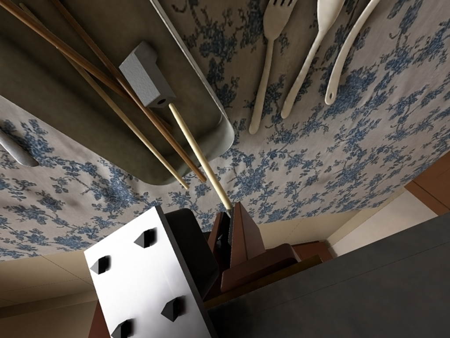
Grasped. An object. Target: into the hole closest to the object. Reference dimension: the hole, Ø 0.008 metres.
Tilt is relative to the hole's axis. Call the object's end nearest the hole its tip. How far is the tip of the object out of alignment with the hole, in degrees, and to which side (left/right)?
3 degrees, right
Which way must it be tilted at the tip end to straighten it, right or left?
left
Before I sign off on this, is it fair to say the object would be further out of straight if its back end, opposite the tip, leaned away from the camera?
No
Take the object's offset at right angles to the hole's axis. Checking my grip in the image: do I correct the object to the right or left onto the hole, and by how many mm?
Left, 5.1 mm
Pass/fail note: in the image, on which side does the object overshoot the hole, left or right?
Right
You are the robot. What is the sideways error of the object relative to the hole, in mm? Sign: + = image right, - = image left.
+5.1 mm
